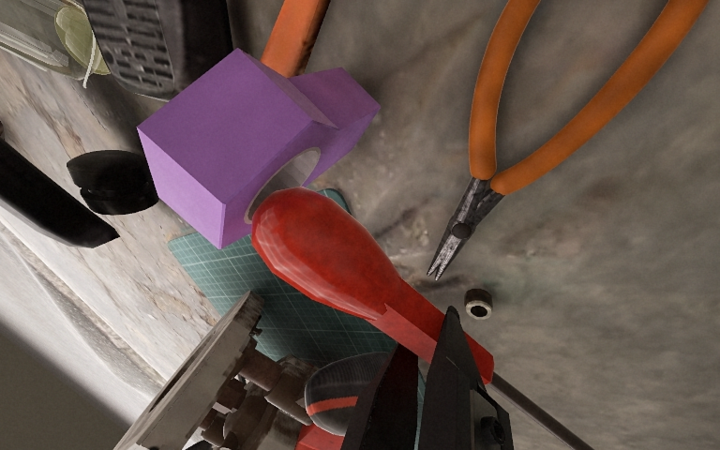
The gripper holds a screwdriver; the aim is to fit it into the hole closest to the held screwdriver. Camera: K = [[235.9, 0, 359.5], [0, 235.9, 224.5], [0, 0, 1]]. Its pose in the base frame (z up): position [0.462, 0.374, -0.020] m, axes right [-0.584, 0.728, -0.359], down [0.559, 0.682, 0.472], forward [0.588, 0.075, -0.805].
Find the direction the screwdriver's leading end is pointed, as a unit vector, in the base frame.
[0.02, -1.00, 0.09]
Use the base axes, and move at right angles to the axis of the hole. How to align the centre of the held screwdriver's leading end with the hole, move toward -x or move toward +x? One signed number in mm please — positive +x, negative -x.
-1
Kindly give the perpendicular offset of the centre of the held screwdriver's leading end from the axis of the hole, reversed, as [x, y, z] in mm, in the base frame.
[-0.6, 0.0, -14.5]
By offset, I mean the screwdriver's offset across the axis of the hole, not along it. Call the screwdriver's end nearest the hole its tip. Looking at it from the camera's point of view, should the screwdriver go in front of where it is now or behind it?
behind
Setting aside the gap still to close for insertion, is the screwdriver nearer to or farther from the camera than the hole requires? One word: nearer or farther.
nearer
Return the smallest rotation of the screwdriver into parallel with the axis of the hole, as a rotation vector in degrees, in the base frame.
[5, 0, -1]
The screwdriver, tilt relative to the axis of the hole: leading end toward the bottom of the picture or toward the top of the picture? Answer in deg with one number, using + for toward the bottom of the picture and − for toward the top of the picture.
5
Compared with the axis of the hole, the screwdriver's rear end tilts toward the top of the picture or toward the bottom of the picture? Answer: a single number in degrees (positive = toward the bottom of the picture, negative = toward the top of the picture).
-5
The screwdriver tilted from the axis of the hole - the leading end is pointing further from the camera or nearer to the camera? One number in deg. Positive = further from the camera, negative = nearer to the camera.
-3
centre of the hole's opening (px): [285, 186]
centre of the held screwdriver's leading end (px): [265, 205]
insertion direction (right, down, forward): [-0.73, -0.68, -0.08]
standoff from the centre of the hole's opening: 2 mm
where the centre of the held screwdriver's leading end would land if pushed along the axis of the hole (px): [260, 201]
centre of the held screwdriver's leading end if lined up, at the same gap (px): [289, 190]
